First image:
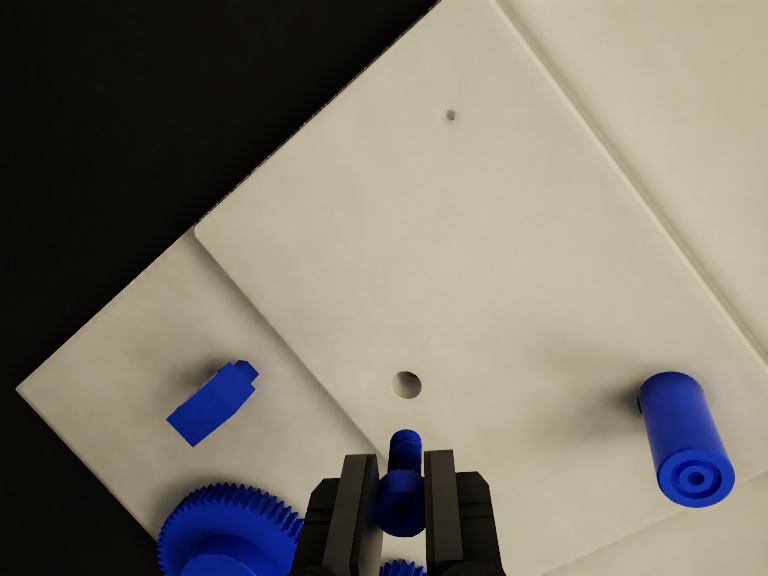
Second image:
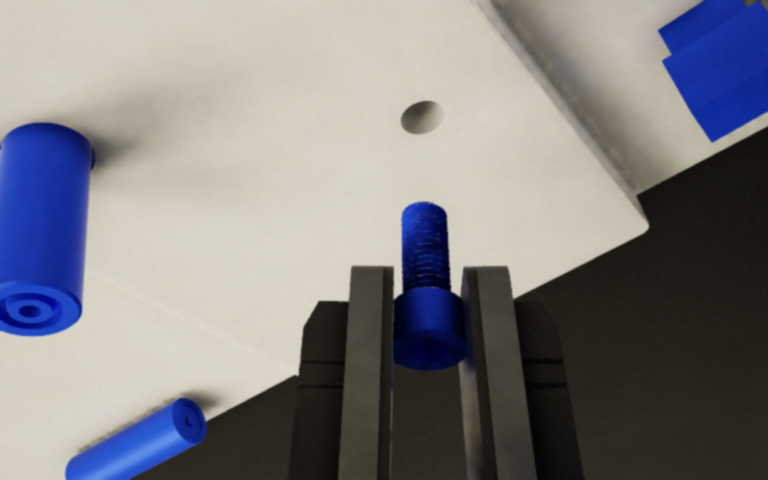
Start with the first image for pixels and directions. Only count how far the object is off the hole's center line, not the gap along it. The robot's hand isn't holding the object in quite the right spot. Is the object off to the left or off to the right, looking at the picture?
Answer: It's off to the right.
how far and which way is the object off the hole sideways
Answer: 5.9 mm right
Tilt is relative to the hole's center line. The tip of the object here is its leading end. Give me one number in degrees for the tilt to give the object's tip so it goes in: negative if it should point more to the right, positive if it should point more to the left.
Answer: -9.6°
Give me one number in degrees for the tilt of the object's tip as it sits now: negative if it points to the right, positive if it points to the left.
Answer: +9.6°
